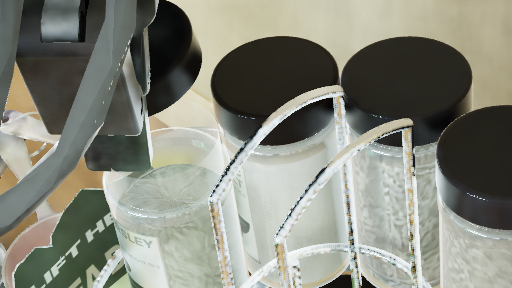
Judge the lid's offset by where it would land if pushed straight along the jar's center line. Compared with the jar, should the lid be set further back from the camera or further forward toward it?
Further forward
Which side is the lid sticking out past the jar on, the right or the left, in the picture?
left
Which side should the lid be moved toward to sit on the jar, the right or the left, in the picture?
right
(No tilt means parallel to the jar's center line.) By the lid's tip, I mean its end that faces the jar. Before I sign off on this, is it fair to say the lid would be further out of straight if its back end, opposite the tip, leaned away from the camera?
No
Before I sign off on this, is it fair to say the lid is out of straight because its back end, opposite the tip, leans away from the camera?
No
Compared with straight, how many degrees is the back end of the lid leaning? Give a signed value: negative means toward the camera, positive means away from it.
-5°
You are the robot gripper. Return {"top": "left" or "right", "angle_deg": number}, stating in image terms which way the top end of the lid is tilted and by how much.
{"top": "left", "angle_deg": 8}
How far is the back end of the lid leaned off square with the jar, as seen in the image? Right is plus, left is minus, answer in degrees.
-8°
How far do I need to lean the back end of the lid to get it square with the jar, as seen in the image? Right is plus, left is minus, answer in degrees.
8°
